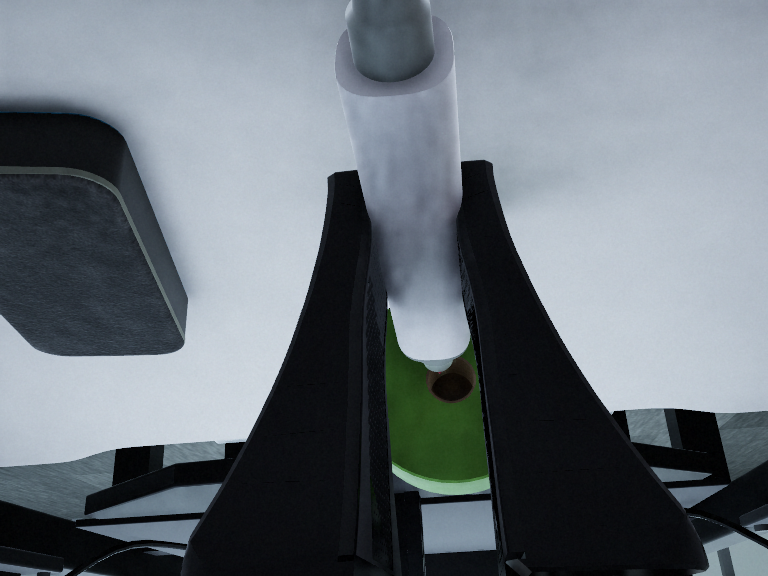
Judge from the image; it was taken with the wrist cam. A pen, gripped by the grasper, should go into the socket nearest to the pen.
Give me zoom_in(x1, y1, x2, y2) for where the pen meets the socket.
zoom_in(400, 320, 510, 430)
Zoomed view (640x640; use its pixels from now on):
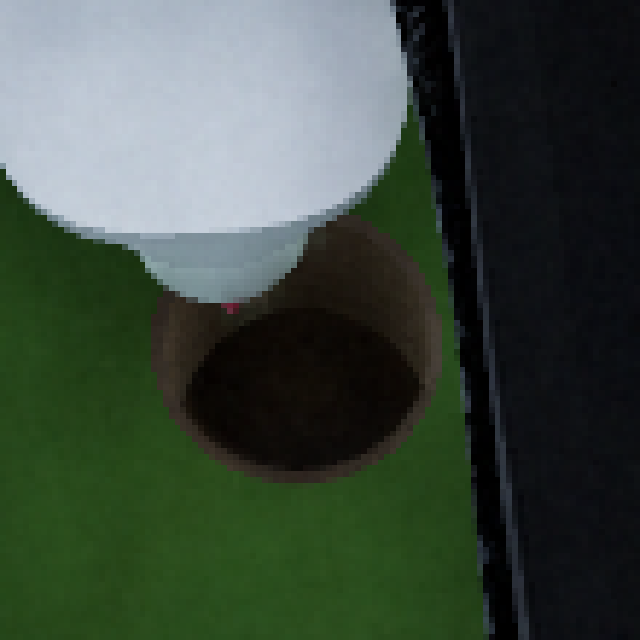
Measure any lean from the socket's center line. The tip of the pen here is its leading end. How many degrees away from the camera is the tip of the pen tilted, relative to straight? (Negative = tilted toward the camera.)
-7.1°
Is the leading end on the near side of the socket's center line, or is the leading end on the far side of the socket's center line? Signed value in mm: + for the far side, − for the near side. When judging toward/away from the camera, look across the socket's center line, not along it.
1
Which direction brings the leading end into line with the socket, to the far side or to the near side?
near side
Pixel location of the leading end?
(233,306)
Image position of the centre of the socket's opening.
(296,343)
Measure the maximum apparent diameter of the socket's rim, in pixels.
265 px
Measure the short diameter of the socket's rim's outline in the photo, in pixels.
251 px
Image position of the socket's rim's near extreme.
(312,470)
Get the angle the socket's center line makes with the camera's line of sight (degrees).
17.9°
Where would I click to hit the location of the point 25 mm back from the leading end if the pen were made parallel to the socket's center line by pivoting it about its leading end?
(204,96)
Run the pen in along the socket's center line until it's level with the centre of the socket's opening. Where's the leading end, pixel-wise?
(234,317)
